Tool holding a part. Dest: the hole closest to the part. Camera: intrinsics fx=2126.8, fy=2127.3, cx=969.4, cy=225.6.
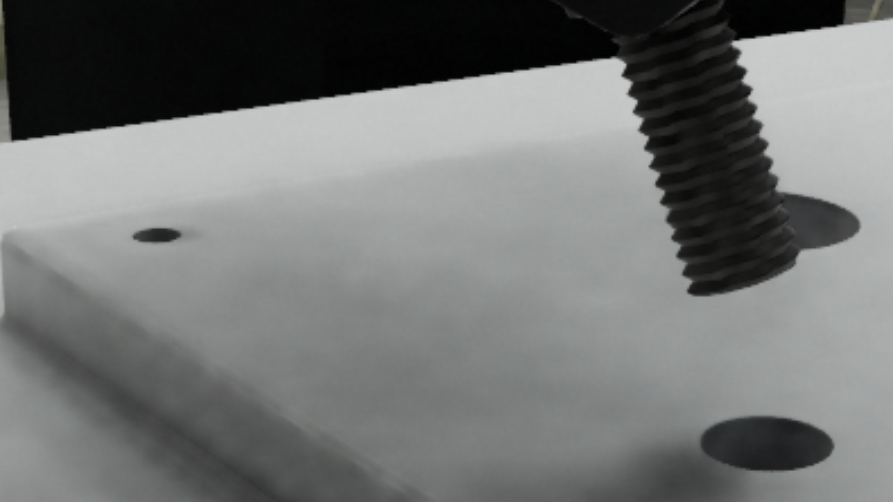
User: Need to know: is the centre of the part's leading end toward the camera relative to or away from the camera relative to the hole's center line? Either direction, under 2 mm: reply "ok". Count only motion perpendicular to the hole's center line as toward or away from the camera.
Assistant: Away
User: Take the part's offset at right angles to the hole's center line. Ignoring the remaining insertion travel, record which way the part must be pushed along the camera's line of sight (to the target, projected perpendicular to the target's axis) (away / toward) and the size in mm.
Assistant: Toward, 5.3 mm
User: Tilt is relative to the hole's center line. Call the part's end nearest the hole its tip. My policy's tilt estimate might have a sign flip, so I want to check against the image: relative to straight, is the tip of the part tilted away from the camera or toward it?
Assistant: The tip is tilted toward the camera.
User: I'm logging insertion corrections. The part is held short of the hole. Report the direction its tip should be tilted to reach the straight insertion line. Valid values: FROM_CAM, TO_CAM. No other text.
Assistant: FROM_CAM
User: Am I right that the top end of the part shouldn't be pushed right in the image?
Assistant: No
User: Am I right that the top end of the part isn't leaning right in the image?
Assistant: Yes
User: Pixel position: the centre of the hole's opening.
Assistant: [767, 441]
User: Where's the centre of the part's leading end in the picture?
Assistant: [745, 276]
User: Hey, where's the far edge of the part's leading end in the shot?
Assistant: [748, 263]
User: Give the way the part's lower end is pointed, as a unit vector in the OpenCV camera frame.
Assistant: [0.26, 0.94, 0.20]
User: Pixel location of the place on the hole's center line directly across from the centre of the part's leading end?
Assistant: [774, 304]
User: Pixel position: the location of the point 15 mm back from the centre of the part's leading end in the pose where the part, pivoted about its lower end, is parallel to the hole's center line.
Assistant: [755, 64]
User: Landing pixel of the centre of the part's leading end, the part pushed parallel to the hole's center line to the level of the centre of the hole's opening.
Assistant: [739, 410]
